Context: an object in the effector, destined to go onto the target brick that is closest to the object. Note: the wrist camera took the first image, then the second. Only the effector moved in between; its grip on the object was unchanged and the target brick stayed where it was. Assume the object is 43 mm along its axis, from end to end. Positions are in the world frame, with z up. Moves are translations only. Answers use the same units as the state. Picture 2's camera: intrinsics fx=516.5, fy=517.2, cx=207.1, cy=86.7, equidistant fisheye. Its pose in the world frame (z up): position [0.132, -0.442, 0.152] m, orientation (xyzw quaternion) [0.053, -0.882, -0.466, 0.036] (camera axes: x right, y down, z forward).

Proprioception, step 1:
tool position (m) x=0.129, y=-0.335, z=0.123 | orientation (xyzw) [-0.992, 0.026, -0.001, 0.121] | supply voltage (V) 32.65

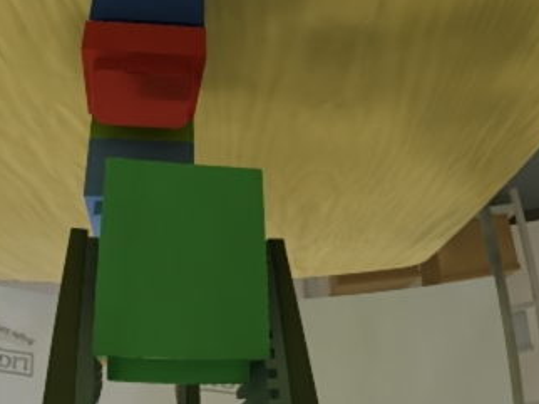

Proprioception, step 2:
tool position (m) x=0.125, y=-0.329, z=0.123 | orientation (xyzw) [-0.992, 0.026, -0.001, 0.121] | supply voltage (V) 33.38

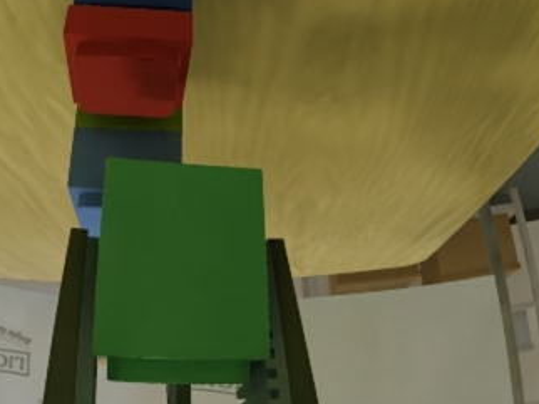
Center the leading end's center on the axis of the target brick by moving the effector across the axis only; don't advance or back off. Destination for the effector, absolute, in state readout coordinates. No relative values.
x=0.138, y=-0.326, z=0.123

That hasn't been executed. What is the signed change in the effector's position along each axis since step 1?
x=-0.004, y=0.006, z=0.000

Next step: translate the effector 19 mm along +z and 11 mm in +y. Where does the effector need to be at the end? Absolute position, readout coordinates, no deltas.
x=0.125, y=-0.318, z=0.142

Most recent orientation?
[-0.992, 0.026, -0.001, 0.121]
